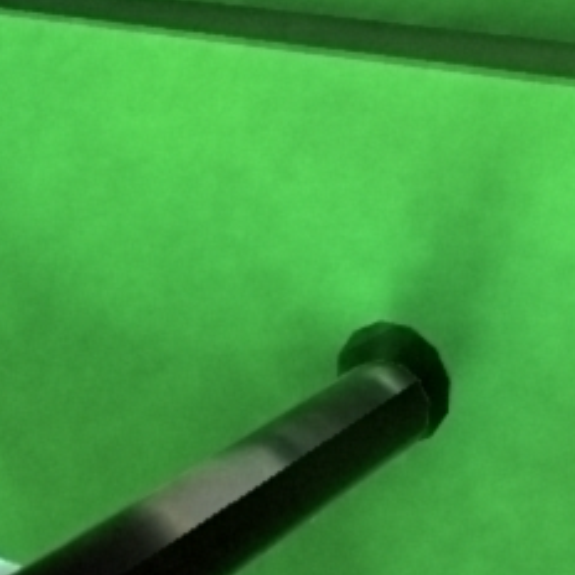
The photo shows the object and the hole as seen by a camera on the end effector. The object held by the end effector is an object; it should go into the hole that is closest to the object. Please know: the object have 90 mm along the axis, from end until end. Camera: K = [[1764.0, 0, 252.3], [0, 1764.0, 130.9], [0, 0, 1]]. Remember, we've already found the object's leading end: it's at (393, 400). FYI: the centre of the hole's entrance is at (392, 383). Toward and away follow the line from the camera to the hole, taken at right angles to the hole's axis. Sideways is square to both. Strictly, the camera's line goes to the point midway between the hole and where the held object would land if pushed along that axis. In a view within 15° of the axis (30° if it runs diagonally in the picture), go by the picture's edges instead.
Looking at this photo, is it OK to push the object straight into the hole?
Not yet. Tilt the object's rear end 2° up in the image and 2° away from the camera, pivoting on its leading end. Shift the object 1.6 mm up in the image. Then slide it straight in.
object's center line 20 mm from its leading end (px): (300, 461)
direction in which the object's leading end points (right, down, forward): [0.50, -0.16, 0.85]
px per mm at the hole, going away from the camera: 8.0
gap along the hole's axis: 1.2 mm
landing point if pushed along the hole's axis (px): (399, 397)
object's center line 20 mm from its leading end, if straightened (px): (291, 457)
